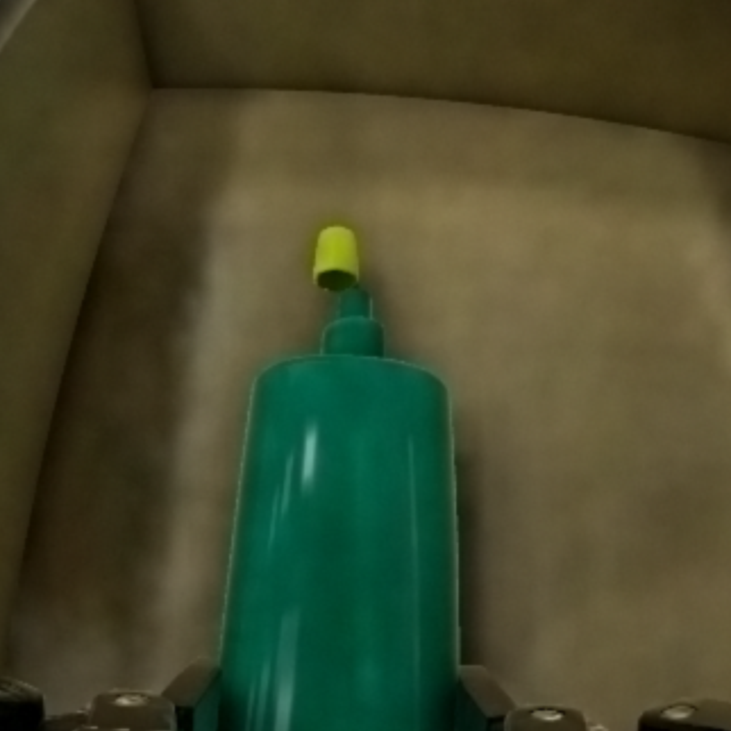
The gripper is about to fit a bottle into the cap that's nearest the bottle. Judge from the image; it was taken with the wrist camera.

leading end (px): (354,298)
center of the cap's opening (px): (335,280)
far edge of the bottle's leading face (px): (354,308)
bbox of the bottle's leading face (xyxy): [338, 288, 371, 309]
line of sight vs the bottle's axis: 51°
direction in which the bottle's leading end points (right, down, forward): [0.06, -0.80, 0.60]
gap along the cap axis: 3 mm
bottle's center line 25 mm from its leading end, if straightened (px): (353,386)
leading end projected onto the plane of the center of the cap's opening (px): (354,288)
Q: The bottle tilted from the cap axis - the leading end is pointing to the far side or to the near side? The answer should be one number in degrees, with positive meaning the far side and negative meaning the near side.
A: 7
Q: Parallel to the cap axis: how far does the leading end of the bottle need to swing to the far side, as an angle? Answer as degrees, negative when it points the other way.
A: -7
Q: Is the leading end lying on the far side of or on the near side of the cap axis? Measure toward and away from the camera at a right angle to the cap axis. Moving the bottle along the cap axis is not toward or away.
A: far side
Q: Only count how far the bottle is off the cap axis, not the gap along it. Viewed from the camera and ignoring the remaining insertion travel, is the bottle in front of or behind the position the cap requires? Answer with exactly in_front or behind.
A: behind
